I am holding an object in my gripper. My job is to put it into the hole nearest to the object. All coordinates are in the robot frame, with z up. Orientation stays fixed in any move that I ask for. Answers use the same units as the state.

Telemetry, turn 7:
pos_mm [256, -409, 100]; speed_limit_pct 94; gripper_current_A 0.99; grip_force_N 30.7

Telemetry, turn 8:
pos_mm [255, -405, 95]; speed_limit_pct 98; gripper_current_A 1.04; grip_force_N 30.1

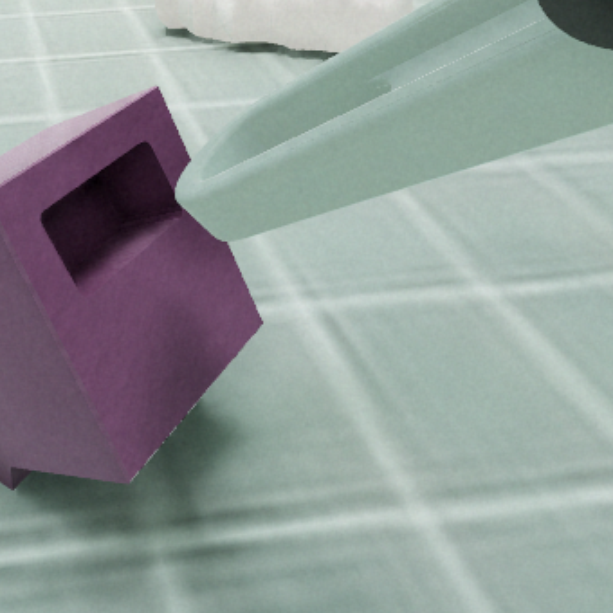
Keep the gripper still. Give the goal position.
[255, -405, 95]
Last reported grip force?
30.1 N
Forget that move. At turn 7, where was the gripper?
[256, -409, 100]
